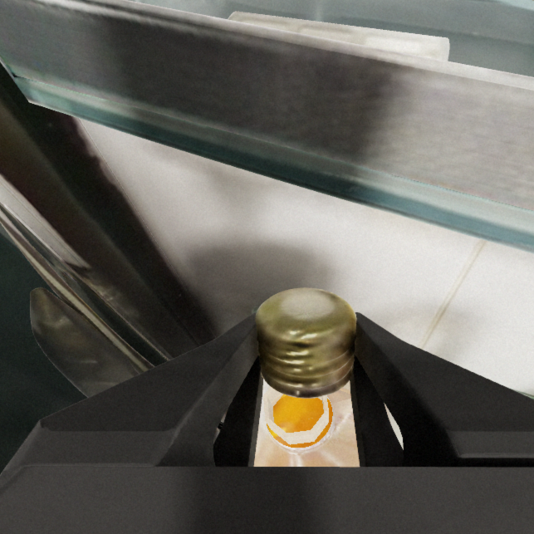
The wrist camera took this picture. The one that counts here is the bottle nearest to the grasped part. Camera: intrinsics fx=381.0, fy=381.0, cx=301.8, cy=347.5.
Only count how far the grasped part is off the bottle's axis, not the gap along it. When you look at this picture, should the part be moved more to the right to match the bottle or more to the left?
left

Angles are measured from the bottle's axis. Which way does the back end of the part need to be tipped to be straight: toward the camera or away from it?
The back end needs to be tipped toward the camera.

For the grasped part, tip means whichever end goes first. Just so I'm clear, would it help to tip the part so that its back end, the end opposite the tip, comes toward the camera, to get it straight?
Yes

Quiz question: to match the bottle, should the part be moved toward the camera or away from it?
Toward it

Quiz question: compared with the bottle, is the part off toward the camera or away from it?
Away from it

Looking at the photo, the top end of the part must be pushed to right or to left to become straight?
left

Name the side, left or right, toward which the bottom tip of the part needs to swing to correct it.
right
